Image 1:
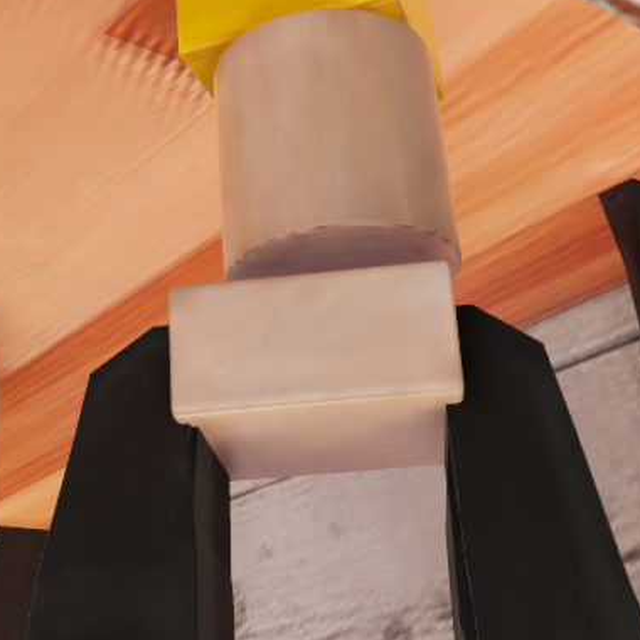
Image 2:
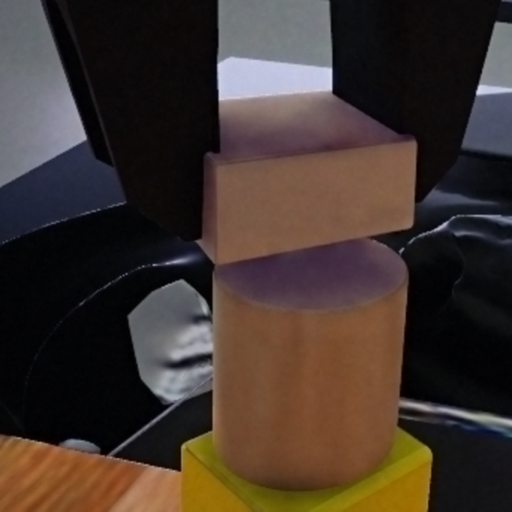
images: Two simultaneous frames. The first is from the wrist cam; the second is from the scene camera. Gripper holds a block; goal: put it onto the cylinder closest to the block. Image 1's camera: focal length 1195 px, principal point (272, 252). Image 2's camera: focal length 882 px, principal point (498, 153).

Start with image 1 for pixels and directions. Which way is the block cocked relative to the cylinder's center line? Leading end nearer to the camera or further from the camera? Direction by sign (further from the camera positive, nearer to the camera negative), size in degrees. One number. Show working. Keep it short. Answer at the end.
Leading end at (319, 319)
10 mm back along its center line: (325, 402)
If it were straight, that would be at (327, 402)
The difference has a component of 0.2 px further from the camera
At about 2.79 px/mm, that's 0.2 / 2.79 = 0.1 mm
Its tail end leans asin(0.1 / 10) = 1° that way, so its leading end points nearer to the camera
Answer: -1

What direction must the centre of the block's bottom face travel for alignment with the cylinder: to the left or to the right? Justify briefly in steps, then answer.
Leading end at (319, 319), cylinder at (343, 278)
Gap along the axis ≈ 7.3 mm
Pushed straight on, it lands at (314, 262)
Its miss has a component of 27.2 px to the left
Scale that way ≈ 8.32 px/mm
Offset = 27.2 / 8.32 = 3.3 mm
Answer: right

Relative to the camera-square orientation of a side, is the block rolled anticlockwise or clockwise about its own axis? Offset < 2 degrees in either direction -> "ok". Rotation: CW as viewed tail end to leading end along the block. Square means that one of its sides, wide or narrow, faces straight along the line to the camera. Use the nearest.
anticlockwise

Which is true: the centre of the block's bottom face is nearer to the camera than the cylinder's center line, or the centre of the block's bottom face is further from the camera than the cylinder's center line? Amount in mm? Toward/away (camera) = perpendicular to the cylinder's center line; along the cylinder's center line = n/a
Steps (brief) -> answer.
Image 1: leading end at (319, 319), cylinder at (343, 278)
Image 2: leading end at (281, 211), cylinder at (313, 265)
Let g be the gap along the axis, d the offset away from image 1's camera, and s the offset to the right in image 1
s ≈ -3.3 mm
In image 1 it looks 4.5 mm out along the axis: 0.91 g + 0.4 d = 4.5
In image 2 it looks 8.2 mm out along the axis: 0.9 g - 0.4 d + 0.16 s = 8.2
Solving: g = 7.3 mm, d = -5.4 mm
Answer: nearer, 5.4 mm

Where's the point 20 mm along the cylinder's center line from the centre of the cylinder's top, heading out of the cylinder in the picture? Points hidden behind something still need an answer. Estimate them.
(359, 436)

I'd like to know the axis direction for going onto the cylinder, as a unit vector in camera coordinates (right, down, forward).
[-0.07, -0.90, 0.43]

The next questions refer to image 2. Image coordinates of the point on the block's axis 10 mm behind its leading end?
(282, 149)

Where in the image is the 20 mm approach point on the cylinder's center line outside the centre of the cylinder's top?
(318, 140)

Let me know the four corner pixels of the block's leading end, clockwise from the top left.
(153, 192), (330, 168), (415, 230), (215, 269)

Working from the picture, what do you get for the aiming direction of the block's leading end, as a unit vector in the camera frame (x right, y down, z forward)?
[-0.08, 0.94, 0.32]

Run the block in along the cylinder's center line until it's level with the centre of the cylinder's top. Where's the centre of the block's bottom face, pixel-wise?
(280, 254)
